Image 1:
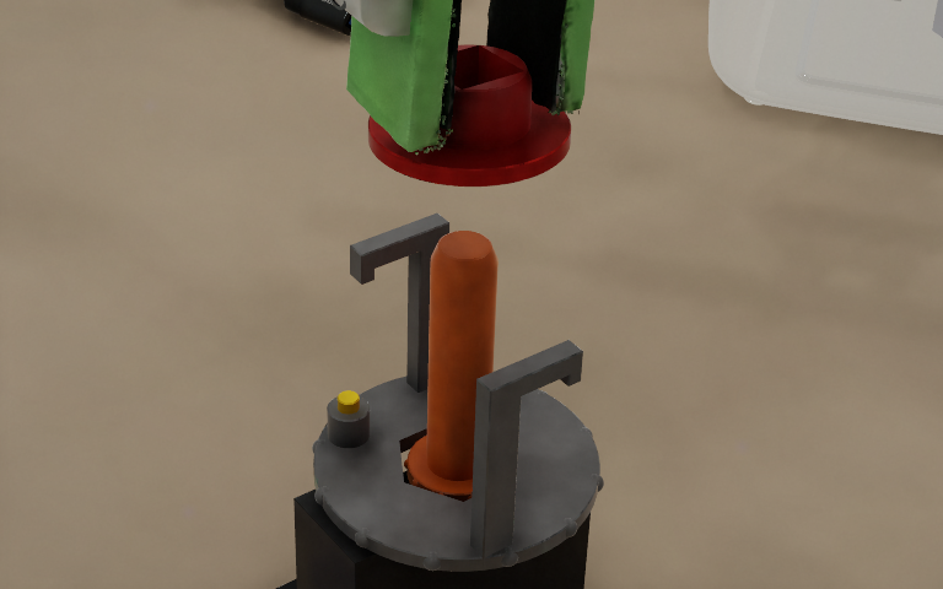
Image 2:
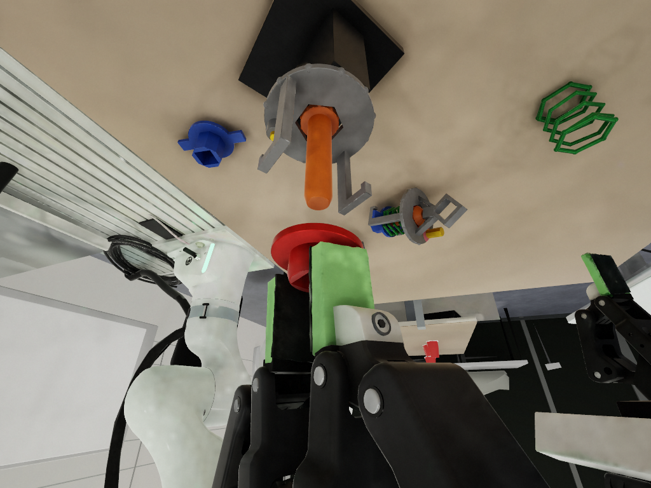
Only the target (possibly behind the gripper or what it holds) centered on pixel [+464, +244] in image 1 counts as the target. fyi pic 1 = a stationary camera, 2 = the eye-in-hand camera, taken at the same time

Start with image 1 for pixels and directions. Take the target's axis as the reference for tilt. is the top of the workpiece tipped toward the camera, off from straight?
no
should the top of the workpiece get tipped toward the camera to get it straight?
yes
